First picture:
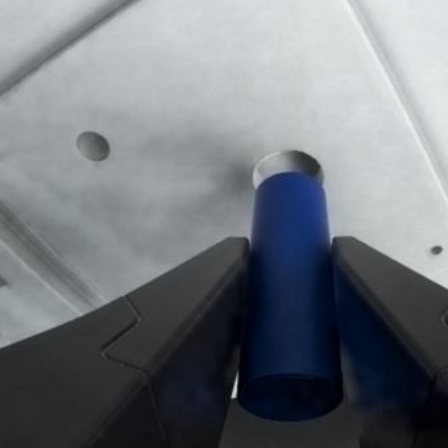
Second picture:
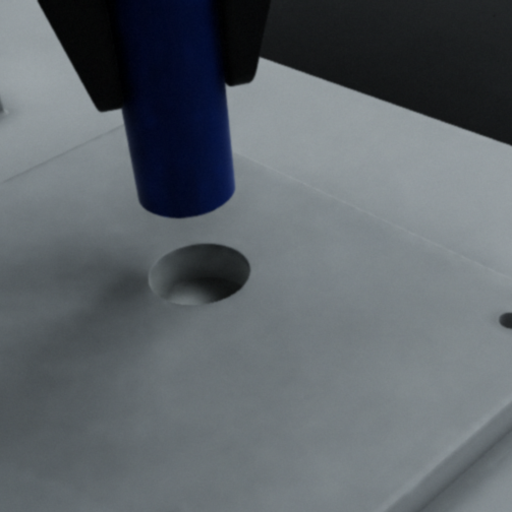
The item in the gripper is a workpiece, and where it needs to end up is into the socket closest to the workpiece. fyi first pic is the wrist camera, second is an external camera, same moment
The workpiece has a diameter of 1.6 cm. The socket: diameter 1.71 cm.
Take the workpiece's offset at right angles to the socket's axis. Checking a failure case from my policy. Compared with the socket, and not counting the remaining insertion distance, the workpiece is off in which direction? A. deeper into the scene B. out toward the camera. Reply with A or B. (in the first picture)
B

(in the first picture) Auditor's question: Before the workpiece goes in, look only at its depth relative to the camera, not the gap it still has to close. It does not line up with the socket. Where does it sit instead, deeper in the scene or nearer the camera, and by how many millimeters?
Nearer the camera, 4.3 mm
